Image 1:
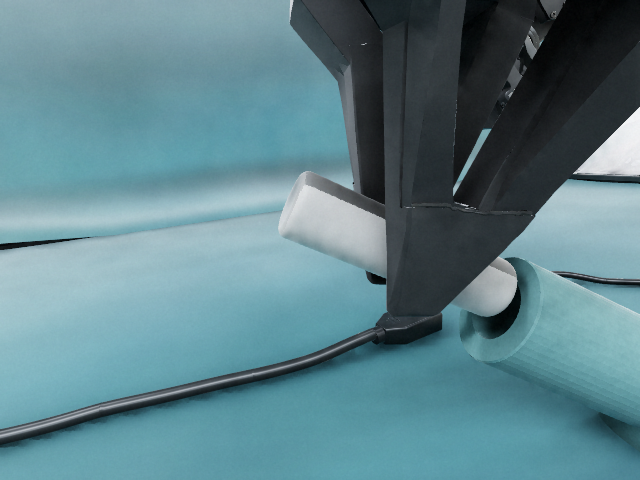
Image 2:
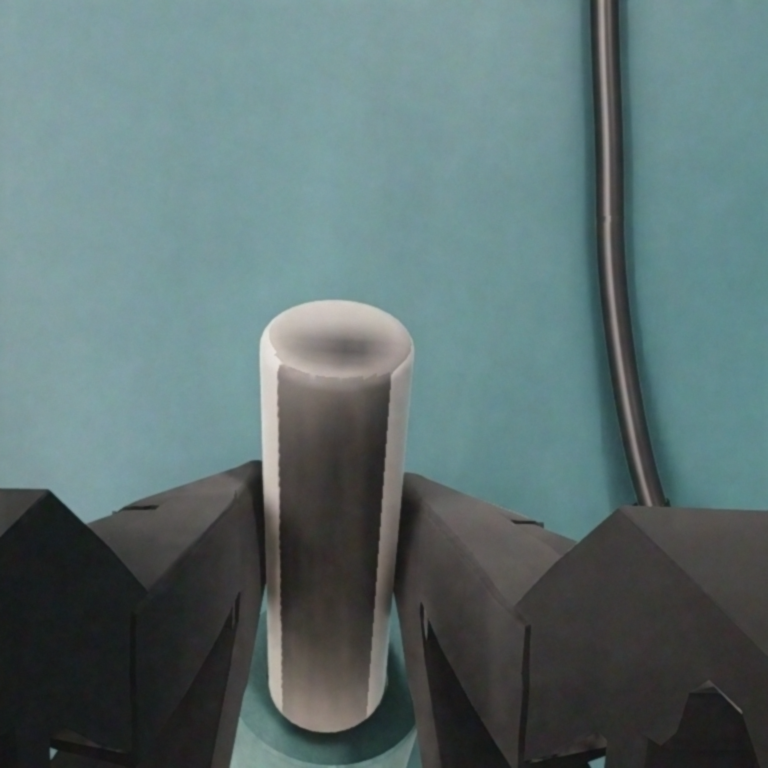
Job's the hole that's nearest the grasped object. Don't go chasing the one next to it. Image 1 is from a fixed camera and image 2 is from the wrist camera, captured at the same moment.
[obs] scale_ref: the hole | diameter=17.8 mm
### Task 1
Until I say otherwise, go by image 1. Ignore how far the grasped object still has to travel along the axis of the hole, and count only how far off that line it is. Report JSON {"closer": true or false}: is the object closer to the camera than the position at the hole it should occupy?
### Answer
{"closer": true}

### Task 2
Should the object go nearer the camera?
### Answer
No

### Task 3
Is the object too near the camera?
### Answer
Yes

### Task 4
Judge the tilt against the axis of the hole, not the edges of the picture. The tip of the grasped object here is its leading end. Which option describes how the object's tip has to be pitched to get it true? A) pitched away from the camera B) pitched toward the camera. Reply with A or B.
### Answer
B

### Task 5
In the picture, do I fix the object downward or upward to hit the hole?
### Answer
Fix it downward in the picture.

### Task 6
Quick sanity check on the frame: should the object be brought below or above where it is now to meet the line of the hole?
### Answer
Below
